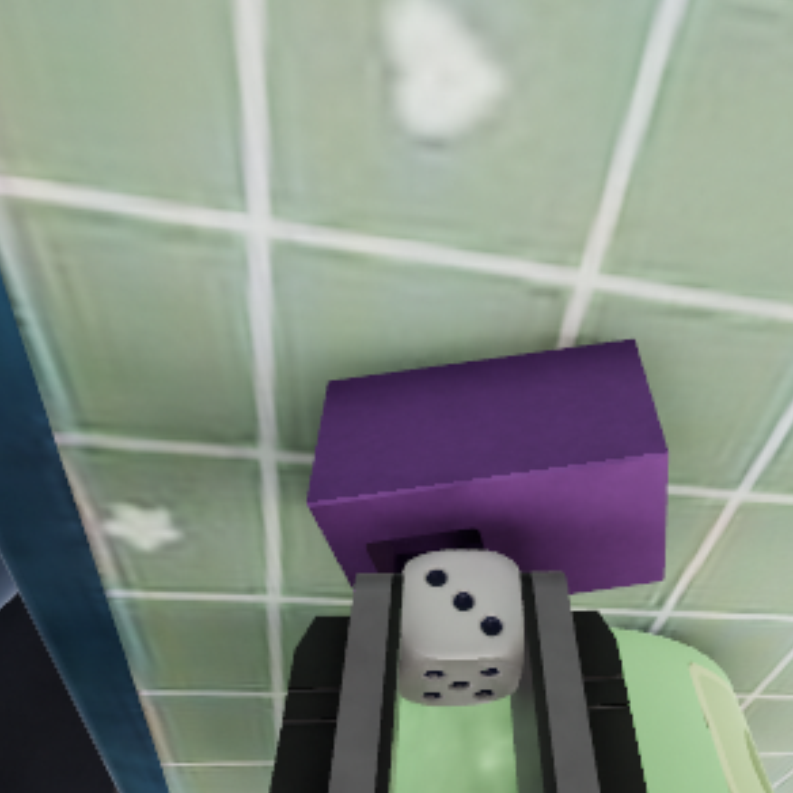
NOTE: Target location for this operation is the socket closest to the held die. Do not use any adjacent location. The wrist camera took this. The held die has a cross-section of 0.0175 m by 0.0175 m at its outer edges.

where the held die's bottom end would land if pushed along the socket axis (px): (458, 551)
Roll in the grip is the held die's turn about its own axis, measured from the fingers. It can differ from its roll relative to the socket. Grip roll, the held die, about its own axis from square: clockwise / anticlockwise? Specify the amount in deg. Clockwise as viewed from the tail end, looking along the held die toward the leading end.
0°
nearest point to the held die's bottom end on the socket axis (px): (432, 592)
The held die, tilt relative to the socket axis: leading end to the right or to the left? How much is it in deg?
0°
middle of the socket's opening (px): (433, 567)
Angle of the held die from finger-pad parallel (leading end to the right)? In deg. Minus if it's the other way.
0
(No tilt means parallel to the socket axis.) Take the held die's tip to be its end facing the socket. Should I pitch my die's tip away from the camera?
Yes.
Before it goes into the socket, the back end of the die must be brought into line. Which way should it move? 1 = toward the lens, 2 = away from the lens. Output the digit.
1
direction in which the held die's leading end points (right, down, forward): [-0.10, -0.75, 0.65]
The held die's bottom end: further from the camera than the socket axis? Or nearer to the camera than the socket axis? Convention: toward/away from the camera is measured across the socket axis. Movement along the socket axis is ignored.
nearer
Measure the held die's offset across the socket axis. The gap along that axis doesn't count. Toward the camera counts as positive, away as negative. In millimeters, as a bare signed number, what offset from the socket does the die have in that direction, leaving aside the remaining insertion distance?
4.4
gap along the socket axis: 4.8 mm
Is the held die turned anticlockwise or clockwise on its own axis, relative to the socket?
clockwise
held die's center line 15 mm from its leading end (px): (460, 668)
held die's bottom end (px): (458, 576)
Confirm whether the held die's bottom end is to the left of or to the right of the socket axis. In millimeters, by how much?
right, 4.1 mm
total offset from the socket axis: 6.0 mm
